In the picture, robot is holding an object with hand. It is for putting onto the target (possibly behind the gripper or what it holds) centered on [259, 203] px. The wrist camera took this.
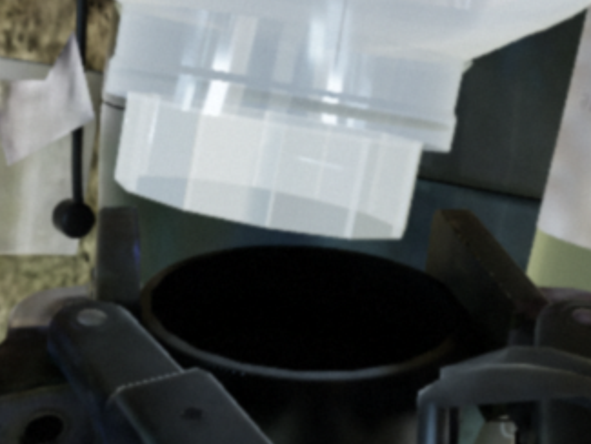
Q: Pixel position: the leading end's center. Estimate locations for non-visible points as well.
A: [300, 300]
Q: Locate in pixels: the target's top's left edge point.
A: [116, 176]
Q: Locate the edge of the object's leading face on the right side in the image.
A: [471, 312]
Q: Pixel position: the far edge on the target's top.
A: [266, 188]
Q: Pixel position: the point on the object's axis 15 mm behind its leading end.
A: [296, 380]
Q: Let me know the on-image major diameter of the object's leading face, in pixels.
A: 336 px
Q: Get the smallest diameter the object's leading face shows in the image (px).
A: 135 px
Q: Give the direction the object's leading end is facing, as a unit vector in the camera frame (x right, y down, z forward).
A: [0.00, -0.95, -0.31]
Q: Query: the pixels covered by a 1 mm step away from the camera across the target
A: 0.8
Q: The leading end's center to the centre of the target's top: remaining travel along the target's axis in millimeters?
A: 14.7 mm
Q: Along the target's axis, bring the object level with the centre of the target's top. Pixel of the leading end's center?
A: [317, 214]
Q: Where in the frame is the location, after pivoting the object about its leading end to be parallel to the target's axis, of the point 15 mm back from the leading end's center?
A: [283, 385]
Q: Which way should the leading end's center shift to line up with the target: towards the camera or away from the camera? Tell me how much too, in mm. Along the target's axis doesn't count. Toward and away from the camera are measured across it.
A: Hard to tell from this view: probably between 1.0 mm towards and 9.0 mm away. I'd look again from closer, or from another side.
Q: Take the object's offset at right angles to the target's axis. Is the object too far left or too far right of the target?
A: right
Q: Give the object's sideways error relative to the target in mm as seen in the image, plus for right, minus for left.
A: +9.7 mm
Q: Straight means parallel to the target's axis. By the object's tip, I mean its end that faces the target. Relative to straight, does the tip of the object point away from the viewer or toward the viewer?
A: toward
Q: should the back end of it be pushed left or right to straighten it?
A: left
